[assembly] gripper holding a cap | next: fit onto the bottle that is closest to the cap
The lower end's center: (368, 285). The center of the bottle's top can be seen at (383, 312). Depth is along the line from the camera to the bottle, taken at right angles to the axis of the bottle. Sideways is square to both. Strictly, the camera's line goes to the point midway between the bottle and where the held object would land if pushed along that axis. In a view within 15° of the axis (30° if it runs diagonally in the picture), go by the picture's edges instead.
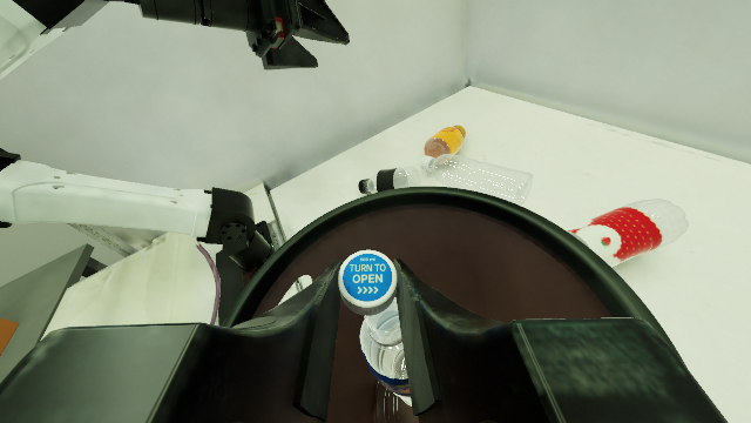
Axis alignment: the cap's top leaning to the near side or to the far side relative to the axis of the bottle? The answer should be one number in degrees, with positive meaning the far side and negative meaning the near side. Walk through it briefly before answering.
If it were straight, the cap would be seen about 32° from end-on
It's seen about 18° from end-on
Its top leans 32 - 18 = 14° to the near side, so its lower end points to the far side
Final answer: -14
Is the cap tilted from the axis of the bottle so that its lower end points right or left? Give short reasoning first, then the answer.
Lower end at (368, 285)
10 mm back along its center line: (367, 279)
If it were straight, that would be at (363, 277)
The difference has a component of 2.7 px right
At about 1.96 px/mm, that's 2.7 / 1.96 = 1.4 mm
Its top leans asin(1.4 / 10) = 8° that way, so its lower end points left
Final answer: Left
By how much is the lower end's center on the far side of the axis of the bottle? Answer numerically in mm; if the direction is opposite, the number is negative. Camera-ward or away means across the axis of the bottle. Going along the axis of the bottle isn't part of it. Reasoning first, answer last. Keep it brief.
Lower end at (368, 285), bottle at (383, 312)
Gap along the axis ≈ 32.7 mm
Pushed straight on, it lands at (382, 309)
Its miss has a component of 2.4 px to the far side
Scale that way ≈ 1.5 px/mm
Offset = 2.4 / 1.5 = 1.6 mm
Final answer: 1.6
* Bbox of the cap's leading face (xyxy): [340, 259, 396, 315]
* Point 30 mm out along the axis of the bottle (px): (370, 290)
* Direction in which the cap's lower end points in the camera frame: [0.00, 0.57, 0.82]
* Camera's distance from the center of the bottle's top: 17.2 cm
